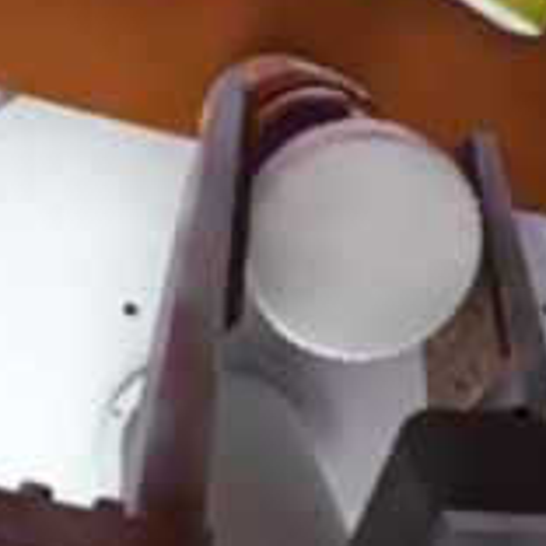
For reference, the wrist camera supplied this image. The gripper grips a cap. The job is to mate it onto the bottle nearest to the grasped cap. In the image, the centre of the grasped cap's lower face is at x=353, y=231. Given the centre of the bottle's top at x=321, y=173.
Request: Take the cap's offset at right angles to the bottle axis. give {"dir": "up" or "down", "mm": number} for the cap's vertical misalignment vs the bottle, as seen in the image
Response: {"dir": "down", "mm": 3.6}
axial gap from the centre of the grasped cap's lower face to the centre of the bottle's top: 30.5 mm
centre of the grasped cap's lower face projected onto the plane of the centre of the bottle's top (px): x=316, y=191
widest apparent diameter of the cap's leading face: 230 px
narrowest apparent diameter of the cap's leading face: 212 px
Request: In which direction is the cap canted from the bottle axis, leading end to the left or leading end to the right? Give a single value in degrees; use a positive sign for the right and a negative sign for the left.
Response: 1
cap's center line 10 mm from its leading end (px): x=367, y=249
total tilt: 2 degrees
